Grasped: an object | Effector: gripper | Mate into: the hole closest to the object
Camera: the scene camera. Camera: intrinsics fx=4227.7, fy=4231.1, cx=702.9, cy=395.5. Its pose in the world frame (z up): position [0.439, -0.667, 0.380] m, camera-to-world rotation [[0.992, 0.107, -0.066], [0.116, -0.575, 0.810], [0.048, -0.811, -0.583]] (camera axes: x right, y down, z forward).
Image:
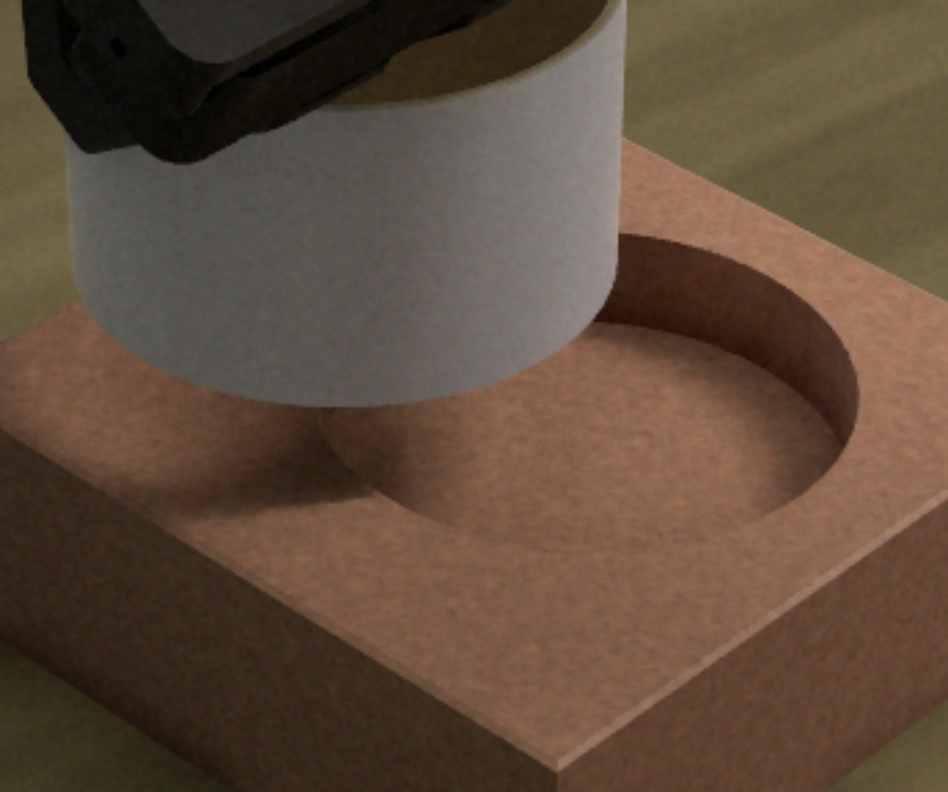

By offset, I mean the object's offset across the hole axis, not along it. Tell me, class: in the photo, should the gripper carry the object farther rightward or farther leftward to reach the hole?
It should carry it farther rightward.
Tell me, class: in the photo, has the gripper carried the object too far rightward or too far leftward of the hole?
It has carried it too far leftward.
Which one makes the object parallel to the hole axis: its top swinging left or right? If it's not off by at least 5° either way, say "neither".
neither
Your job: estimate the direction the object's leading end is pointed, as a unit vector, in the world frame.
[0.01, -0.01, -1.00]
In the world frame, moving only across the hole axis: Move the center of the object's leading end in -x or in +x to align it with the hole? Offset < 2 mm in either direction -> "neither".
+x
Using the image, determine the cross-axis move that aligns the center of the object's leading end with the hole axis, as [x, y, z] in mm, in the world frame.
[36.6, -4.6, 0.0]
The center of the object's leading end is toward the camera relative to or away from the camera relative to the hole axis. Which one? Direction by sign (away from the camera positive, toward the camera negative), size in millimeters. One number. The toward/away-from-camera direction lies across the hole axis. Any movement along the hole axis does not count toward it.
10
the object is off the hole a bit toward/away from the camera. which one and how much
away, 10 mm
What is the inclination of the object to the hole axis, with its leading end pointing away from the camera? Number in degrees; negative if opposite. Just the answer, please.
-0.8
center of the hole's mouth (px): (585, 382)
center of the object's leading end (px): (345, 250)
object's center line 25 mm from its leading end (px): (344, 104)
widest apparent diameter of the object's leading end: 545 px
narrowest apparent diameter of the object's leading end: 296 px
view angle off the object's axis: 56.9°
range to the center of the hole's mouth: 62.3 cm
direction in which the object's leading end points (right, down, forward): [-0.04, 0.82, 0.57]
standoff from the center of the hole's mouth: 16 mm
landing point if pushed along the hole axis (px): (345, 338)
